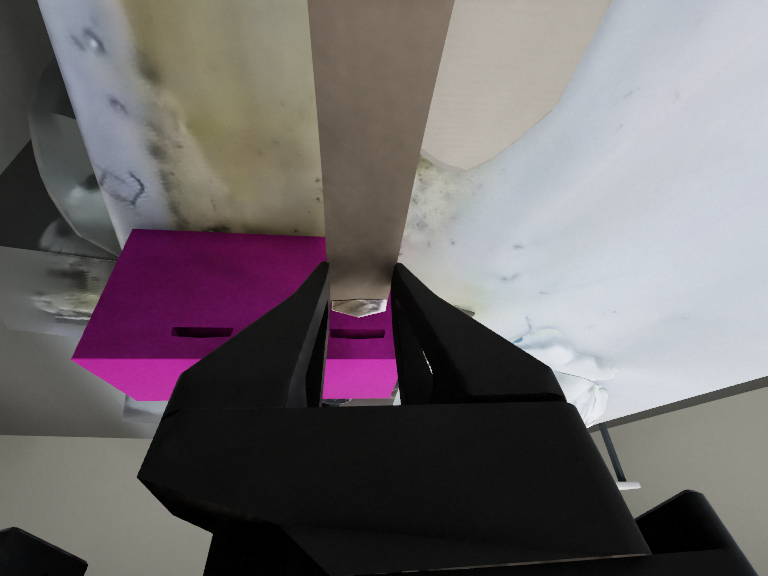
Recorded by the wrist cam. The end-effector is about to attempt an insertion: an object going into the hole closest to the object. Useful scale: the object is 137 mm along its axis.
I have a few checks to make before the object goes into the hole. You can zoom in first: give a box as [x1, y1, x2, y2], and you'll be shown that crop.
[230, 110, 480, 360]
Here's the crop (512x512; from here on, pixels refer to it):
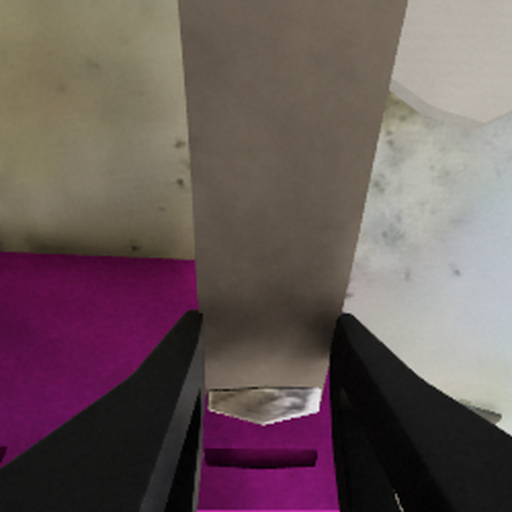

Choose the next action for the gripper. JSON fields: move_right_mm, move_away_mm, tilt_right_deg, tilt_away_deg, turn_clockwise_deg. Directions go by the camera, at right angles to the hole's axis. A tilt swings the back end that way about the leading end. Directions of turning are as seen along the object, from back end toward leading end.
{"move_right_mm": 0.5, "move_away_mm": -2.6, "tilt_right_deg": 1, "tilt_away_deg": 3, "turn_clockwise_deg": 0}

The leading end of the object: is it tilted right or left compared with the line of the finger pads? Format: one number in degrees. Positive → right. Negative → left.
0

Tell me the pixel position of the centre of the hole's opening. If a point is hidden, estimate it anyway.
[261, 459]

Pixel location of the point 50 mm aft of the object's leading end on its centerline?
[272, 289]

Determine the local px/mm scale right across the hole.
4.2

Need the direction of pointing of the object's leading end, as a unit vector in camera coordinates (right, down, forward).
[-0.09, 0.51, 0.86]

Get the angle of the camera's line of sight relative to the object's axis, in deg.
26 degrees

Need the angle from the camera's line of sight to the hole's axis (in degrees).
26 degrees

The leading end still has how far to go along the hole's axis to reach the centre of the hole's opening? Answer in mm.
14.0 mm

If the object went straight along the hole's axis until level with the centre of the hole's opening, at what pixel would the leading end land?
[259, 449]
